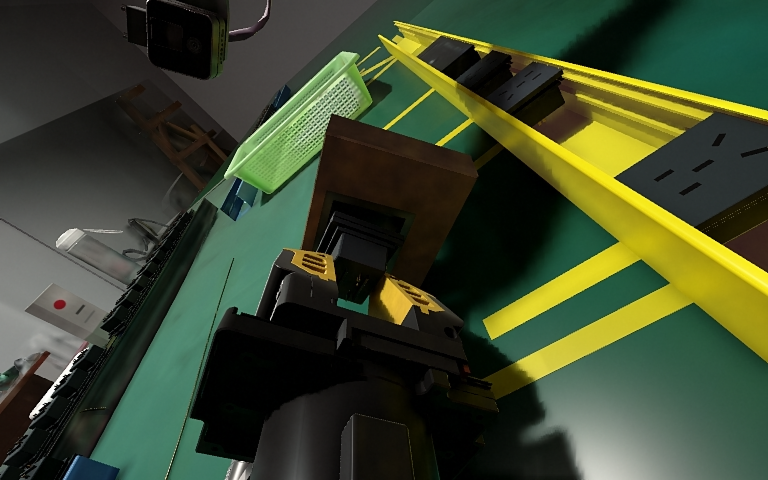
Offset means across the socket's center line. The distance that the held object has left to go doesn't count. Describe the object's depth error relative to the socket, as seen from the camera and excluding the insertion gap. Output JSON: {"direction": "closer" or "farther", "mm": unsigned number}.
{"direction": "closer", "mm": 1.5}
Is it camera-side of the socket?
Yes.
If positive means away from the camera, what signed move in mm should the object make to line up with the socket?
+1.5 mm
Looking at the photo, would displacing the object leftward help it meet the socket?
No
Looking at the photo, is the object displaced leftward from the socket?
Yes
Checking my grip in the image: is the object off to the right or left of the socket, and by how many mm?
Left, 1.4 mm
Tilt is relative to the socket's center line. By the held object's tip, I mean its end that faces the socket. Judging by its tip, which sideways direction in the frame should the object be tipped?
Left
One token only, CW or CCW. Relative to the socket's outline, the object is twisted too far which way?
CW
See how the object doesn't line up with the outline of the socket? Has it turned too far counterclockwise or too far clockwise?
clockwise
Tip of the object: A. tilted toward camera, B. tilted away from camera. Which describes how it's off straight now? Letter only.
A
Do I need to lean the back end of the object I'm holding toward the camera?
Yes.
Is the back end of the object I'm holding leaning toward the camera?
No.
